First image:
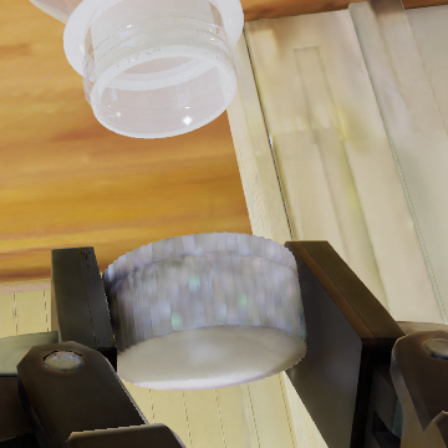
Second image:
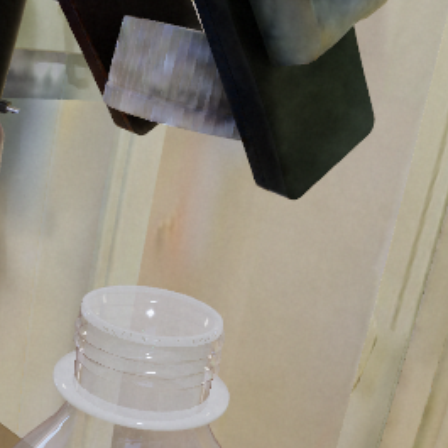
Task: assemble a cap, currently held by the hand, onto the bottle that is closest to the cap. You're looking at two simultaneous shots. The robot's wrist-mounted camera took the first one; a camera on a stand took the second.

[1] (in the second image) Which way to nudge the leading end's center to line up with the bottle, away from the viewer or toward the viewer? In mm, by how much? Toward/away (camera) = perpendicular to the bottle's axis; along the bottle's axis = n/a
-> toward, 1.5 mm

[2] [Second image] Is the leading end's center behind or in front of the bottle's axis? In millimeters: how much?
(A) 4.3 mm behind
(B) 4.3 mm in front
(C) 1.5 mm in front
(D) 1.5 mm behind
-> D
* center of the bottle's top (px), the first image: x=164, y=98
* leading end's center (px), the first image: x=196, y=273
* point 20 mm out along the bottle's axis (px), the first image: x=180, y=197
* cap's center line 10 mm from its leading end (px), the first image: x=204, y=333
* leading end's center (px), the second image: x=192, y=120
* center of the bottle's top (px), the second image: x=153, y=310
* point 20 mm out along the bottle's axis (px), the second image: x=173, y=198
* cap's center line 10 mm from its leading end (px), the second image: x=207, y=61
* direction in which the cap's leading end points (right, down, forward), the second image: [-0.26, 0.90, 0.34]
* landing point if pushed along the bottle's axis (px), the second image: x=157, y=307
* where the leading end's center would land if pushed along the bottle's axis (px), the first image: x=167, y=102

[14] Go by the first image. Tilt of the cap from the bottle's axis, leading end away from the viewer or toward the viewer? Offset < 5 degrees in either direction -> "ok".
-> ok

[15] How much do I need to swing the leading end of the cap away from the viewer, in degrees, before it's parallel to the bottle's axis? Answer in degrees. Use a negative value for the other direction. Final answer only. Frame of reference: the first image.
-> 2.0

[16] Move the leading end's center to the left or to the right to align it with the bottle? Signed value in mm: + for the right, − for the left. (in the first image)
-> -0.4
